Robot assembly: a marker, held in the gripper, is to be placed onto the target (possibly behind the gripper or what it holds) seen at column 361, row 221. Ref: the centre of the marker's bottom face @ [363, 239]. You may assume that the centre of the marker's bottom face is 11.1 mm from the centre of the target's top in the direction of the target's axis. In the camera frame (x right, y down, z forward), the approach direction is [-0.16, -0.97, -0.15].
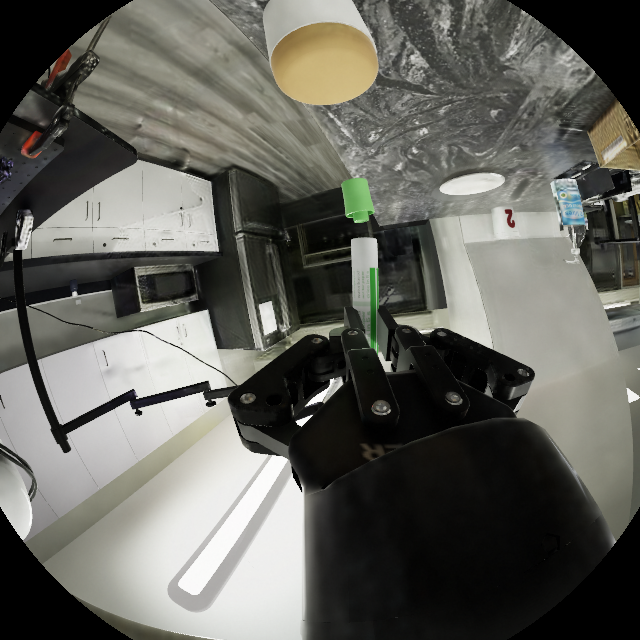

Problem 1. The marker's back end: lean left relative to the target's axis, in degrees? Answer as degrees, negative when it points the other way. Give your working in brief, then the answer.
Leading end at [363, 239]
50 mm back along its center line: [366, 315]
If it were straight, that would be at [375, 314]
The difference has a component of 9.4 px left
At about 1.51 px/mm, that's 9.4 / 1.51 = 6.2 mm
Its back end leans asin(6.2 / 50) = 7° that way, so its leading end points right
Answer: +7
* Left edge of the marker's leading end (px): [350, 239]
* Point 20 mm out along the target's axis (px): [367, 251]
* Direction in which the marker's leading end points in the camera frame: [-0.04, -0.99, -0.17]
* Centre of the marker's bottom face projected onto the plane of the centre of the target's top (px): [361, 222]
